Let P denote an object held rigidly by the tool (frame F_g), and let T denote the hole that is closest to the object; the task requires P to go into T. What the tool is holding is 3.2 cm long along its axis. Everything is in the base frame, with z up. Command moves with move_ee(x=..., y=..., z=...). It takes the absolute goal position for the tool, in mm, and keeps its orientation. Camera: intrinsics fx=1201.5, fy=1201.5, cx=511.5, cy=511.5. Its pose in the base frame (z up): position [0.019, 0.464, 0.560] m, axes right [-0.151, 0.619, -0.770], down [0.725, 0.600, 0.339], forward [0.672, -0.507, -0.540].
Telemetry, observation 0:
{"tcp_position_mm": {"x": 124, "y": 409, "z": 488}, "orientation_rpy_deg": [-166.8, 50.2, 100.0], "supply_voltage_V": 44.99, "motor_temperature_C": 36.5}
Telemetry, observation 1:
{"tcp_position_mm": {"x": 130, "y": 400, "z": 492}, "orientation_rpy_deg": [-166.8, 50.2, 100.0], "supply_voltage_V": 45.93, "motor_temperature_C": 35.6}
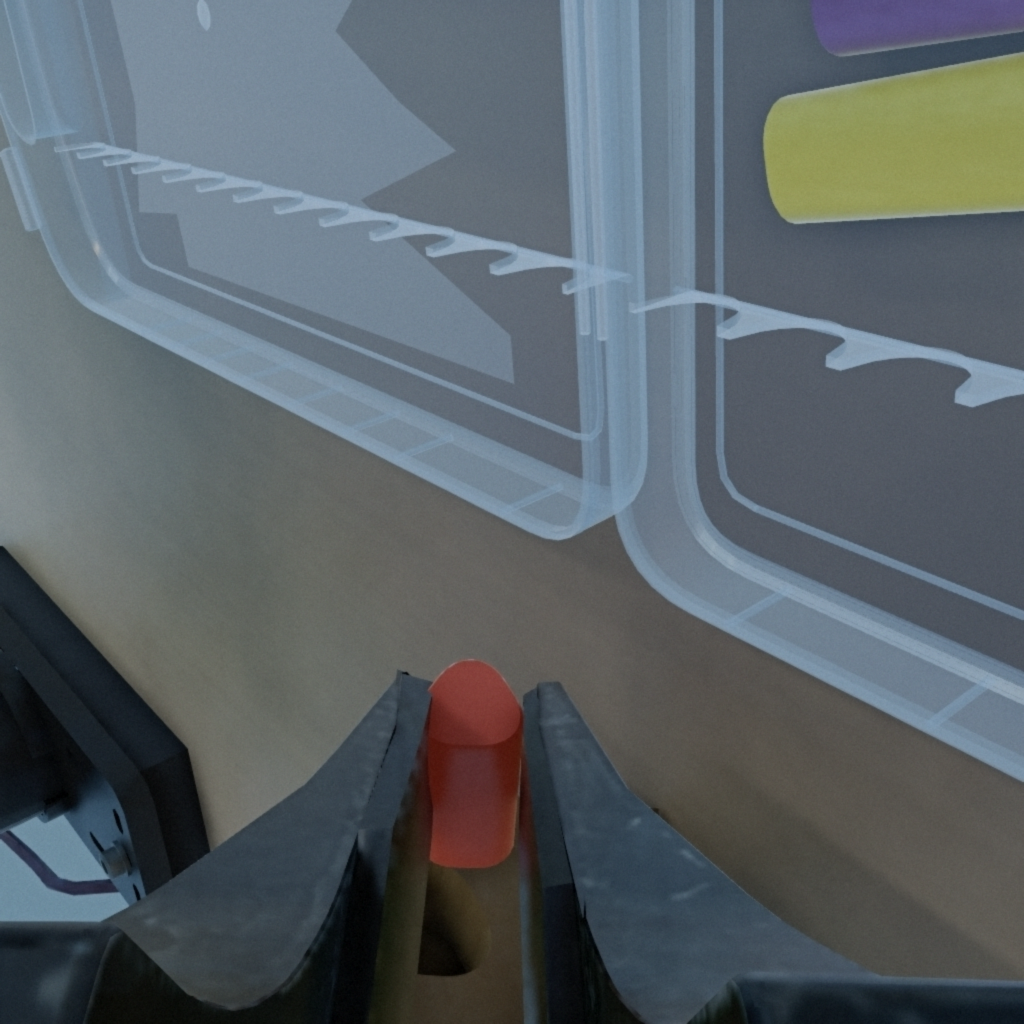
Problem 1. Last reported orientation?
[-166.8, 50.2, 100.0]
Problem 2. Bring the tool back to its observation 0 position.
move_ee(x=124, y=409, z=488)
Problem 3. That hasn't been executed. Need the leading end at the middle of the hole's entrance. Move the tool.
move_ee(x=151, y=400, z=495)
